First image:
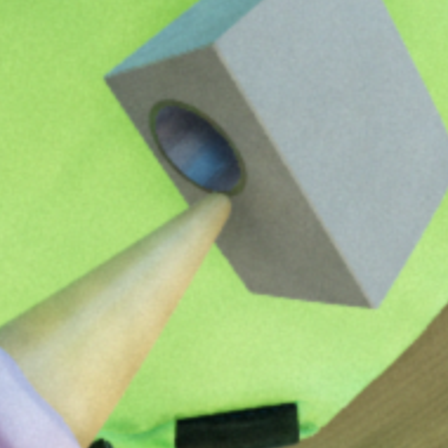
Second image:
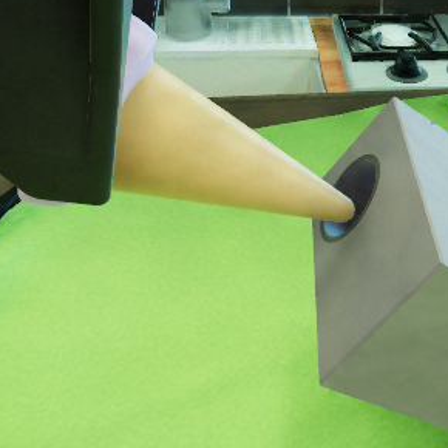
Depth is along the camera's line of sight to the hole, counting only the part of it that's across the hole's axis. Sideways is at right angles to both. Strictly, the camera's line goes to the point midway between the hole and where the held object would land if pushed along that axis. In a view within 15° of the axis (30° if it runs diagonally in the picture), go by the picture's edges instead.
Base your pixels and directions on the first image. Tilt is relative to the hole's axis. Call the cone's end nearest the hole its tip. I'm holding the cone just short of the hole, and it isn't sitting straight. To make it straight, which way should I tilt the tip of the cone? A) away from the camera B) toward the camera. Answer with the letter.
A

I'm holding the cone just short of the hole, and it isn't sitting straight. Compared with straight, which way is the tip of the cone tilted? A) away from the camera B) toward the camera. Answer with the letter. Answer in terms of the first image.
B

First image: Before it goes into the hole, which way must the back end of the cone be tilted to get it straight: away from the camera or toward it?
The back end must be tilted 6° toward the camera.

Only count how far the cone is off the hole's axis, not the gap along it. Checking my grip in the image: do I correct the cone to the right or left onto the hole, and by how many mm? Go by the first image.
Left, 11.3 mm

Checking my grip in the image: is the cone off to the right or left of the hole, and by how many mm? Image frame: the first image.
Right, 11.3 mm

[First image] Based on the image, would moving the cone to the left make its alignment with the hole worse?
No

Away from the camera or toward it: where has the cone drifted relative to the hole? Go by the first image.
Away from it

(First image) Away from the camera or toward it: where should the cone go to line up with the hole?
Toward it
